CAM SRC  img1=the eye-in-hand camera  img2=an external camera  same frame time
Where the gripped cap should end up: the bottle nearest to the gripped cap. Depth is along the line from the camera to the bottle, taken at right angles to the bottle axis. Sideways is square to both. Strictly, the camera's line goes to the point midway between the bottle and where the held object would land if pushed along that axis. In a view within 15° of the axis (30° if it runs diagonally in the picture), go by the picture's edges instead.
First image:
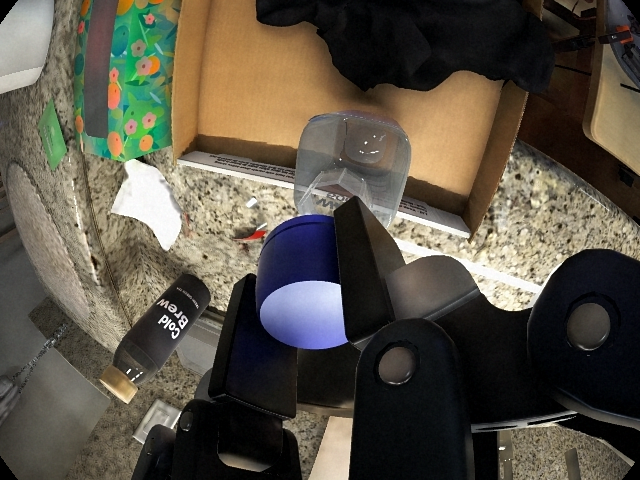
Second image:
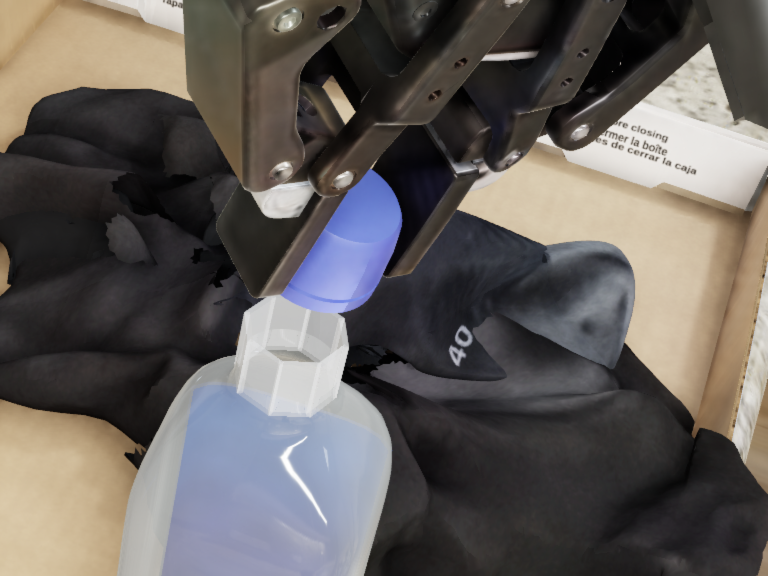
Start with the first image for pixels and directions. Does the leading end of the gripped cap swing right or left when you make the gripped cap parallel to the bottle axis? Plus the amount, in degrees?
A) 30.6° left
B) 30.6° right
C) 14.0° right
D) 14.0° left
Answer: C

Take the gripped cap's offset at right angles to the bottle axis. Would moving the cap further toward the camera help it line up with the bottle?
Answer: Yes
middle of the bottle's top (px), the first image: [331, 213]
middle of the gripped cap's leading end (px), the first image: [314, 261]
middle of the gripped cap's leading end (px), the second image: [311, 260]
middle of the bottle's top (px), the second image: [296, 329]
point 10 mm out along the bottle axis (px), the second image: [303, 298]
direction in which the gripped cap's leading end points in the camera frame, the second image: [-0.40, 0.62, 0.68]
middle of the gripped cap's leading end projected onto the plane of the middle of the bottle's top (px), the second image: [293, 340]
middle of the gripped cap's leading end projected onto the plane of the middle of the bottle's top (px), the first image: [331, 222]
